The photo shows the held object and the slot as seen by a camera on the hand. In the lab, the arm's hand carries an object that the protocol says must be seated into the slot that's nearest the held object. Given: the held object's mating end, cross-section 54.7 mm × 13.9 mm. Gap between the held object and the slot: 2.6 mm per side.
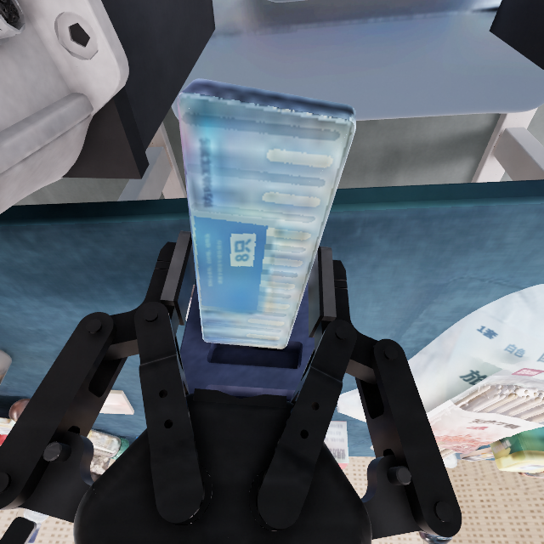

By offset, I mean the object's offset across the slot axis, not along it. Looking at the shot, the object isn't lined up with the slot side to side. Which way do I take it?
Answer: Right
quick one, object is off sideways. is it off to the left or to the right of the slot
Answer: to the left
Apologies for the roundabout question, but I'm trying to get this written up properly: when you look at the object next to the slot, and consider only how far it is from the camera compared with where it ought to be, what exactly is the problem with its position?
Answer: It's too far from the camera
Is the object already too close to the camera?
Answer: No
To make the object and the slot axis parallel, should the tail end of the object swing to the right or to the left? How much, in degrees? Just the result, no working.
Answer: Left, 1°
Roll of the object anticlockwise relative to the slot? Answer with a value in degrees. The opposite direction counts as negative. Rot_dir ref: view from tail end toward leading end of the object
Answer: 0
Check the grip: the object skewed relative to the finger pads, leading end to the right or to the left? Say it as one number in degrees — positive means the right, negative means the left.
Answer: 0
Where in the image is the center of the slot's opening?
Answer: [256, 351]
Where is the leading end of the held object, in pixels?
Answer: [247, 337]
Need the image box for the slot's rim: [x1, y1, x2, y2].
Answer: [207, 335, 302, 368]
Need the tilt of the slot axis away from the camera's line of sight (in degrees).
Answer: 27°
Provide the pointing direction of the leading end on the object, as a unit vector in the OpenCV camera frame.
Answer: [-0.11, 0.65, 0.75]
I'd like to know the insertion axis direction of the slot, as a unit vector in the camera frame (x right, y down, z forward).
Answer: [-0.10, 0.65, 0.76]
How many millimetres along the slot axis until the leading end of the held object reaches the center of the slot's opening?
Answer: 1.2 mm
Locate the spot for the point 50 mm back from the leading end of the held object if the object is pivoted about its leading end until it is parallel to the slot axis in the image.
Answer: [251, 291]
